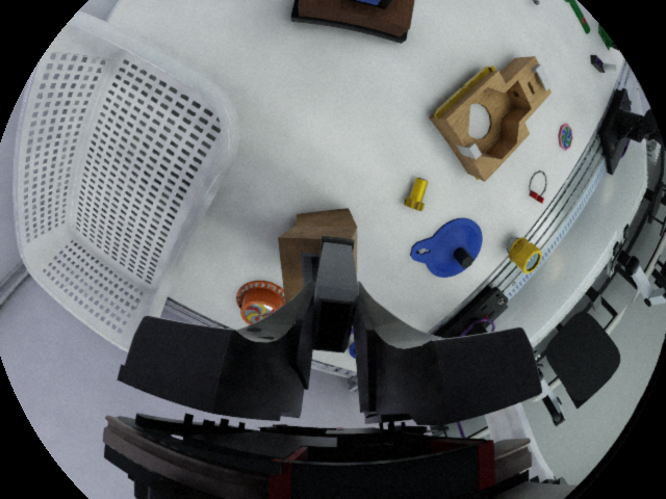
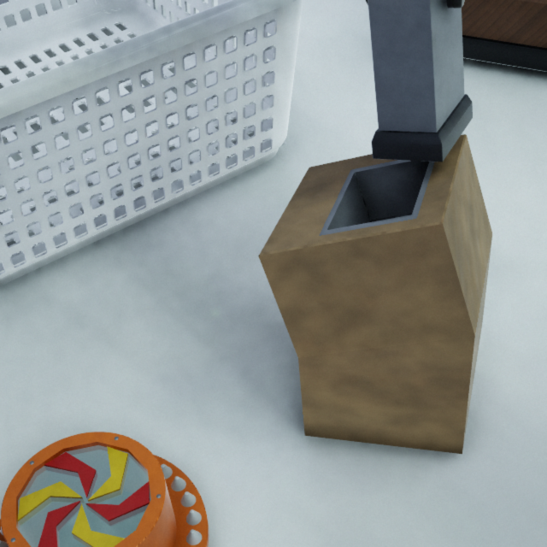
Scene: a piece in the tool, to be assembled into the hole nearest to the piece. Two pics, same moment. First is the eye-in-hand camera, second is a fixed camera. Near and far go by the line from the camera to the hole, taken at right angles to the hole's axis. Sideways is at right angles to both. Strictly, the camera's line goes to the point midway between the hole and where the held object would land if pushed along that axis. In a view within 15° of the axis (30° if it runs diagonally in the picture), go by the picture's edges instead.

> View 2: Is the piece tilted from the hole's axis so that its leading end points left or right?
left
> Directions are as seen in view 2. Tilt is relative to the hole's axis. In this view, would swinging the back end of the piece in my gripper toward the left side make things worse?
No
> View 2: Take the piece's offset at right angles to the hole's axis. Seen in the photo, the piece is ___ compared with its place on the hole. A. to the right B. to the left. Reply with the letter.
A
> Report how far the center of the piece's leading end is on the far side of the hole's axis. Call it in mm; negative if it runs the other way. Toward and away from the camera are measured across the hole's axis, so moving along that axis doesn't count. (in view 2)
18.0
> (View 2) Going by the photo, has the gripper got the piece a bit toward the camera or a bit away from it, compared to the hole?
A bit away from the camera, 18.0 mm.
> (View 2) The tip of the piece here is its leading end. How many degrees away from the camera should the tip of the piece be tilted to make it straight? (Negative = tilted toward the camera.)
-2°
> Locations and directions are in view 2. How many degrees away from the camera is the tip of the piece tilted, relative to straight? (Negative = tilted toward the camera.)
2°
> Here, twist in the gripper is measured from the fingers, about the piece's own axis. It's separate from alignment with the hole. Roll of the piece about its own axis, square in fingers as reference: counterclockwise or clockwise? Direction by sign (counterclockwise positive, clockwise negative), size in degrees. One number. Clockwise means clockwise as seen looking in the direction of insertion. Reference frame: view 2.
-7
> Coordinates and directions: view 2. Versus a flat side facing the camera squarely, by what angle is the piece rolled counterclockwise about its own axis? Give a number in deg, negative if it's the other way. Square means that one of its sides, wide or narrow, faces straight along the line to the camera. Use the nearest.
-18
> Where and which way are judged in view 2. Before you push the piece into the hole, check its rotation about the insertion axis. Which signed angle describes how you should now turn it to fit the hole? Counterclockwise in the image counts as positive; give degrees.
+8°
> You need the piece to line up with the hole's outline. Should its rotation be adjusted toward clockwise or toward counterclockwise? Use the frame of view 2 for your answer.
It should be adjusted toward counterclockwise.
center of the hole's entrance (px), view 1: (321, 281)
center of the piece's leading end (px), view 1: (334, 261)
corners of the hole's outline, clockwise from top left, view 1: (303, 256), (337, 258), (338, 304), (307, 301)
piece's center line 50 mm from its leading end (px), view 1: (333, 291)
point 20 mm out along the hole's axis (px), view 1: (314, 291)
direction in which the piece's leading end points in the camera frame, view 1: [0.02, -0.32, 0.95]
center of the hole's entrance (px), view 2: (380, 192)
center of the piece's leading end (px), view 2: (424, 137)
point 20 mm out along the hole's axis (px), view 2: (364, 141)
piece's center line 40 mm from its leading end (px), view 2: (417, 29)
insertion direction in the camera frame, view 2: [0.33, 0.84, 0.43]
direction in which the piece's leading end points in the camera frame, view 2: [0.13, 0.86, 0.49]
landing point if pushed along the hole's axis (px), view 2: (429, 157)
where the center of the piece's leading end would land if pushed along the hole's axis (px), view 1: (336, 258)
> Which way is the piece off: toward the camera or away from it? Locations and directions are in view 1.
Toward the camera, 27.1 mm.
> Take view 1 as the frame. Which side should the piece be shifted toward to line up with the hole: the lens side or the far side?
the far side
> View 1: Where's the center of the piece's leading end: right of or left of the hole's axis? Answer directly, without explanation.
right
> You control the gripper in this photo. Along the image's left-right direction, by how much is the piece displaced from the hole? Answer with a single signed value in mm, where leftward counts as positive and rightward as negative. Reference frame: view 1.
-1.6 mm
